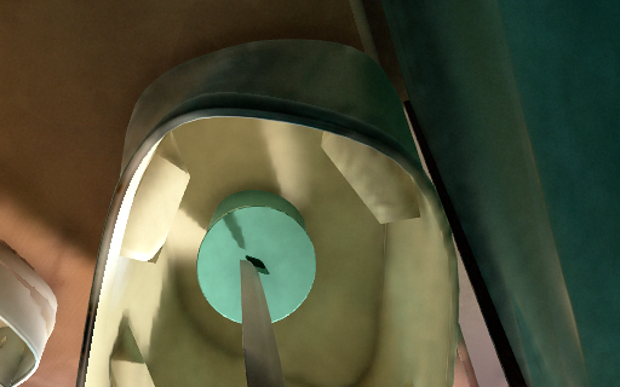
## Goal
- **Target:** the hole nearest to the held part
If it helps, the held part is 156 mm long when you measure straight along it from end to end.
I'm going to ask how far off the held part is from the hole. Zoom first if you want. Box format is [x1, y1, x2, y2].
[180, 230, 310, 360]
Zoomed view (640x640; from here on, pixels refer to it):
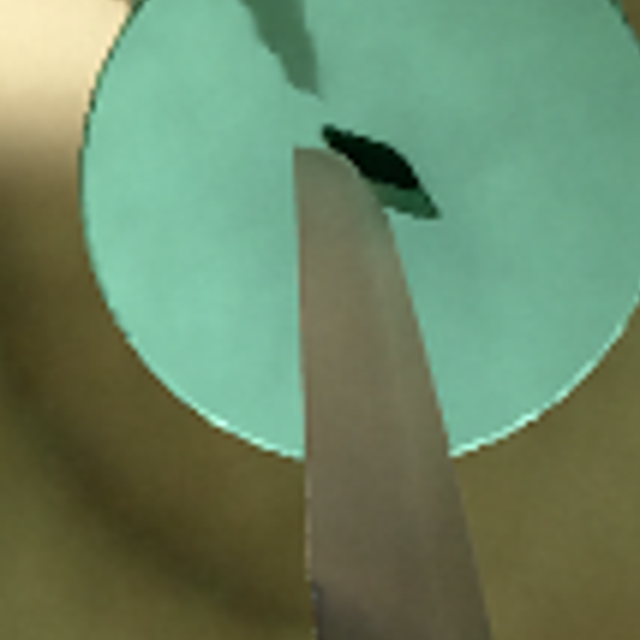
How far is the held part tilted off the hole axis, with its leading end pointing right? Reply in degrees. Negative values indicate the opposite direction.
+1
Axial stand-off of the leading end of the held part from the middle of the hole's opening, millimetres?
Can't tell exactly when looking along the axis: roughly 0 to 24 mm. A side view would help.
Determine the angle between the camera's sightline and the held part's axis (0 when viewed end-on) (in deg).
14°
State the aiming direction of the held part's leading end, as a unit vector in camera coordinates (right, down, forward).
[-0.13, -0.13, 0.98]
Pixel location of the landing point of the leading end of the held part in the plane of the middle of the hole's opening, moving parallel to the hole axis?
(335, 160)
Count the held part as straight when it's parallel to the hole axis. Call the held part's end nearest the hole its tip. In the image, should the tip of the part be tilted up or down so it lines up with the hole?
down
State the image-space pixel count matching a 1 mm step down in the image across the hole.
12.9
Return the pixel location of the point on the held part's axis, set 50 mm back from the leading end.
(362, 368)
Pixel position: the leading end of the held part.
(337, 165)
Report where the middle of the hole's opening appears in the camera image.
(379, 174)
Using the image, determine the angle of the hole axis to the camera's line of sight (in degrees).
7°
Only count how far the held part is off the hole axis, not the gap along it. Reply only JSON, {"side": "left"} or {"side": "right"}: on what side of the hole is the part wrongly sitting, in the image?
{"side": "left"}
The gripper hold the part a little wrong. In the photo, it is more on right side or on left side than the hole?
Left side
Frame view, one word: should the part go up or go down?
down
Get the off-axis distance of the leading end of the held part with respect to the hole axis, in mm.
4 mm
